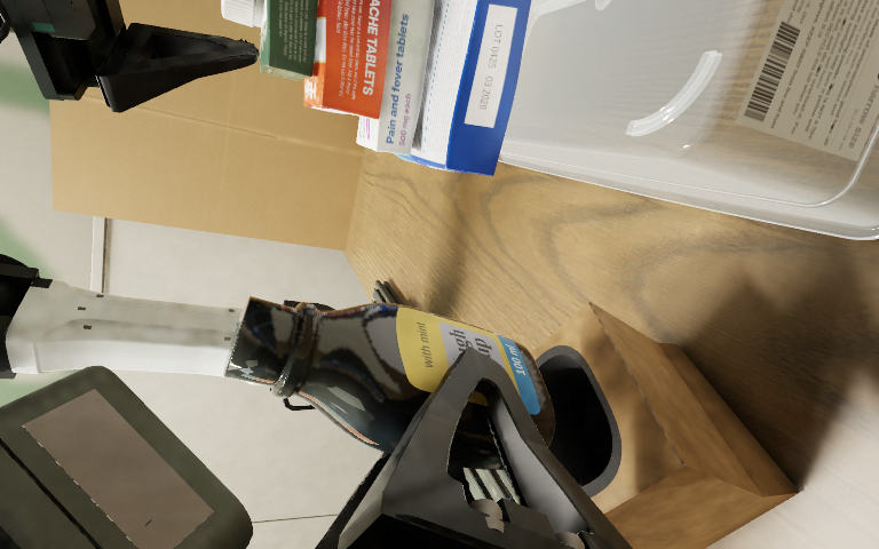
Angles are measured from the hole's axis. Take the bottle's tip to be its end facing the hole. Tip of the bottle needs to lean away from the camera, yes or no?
Yes
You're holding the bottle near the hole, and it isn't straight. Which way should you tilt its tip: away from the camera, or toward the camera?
away
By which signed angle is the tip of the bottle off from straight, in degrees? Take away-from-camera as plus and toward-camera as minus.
-4.6°
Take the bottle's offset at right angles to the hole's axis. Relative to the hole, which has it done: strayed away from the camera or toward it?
toward
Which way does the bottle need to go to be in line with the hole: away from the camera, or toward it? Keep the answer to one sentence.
It needs to go away from the camera.
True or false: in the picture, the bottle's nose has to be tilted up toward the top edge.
False
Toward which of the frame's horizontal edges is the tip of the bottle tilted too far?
Toward the top edge
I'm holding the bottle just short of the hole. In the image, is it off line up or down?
down
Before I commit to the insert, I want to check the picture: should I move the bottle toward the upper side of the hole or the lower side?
Move it toward the upper side in the picture.
